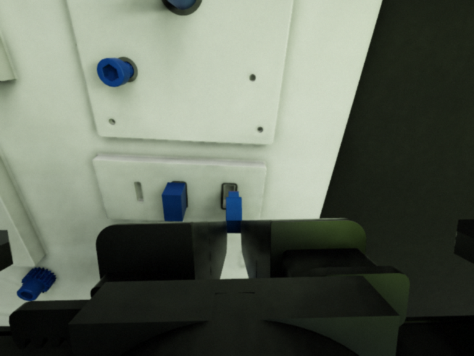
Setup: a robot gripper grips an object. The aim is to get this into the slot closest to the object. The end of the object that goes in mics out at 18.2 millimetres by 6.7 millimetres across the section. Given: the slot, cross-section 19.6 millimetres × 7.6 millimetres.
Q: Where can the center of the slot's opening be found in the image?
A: (228, 196)
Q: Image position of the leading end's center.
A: (233, 202)
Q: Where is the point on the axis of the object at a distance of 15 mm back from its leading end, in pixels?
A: (233, 215)
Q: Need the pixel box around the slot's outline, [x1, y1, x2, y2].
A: [223, 185, 234, 208]
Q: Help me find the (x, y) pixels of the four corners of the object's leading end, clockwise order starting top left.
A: (228, 190), (238, 191), (237, 213), (228, 213)
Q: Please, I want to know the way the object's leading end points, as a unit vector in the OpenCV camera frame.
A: [-0.03, -0.47, 0.88]
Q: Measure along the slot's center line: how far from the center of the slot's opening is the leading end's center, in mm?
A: 9.6 mm
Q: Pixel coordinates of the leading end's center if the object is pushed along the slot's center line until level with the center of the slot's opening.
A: (233, 194)
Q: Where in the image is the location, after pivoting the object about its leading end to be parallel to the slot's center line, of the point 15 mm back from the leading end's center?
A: (233, 216)
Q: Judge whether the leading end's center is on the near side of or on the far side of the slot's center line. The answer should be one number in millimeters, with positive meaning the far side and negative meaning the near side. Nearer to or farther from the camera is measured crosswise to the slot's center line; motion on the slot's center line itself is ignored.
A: -1.8
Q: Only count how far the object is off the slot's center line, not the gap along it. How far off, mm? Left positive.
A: -3.1 mm
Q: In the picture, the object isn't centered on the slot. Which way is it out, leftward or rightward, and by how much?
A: Rightward, 3.1 mm
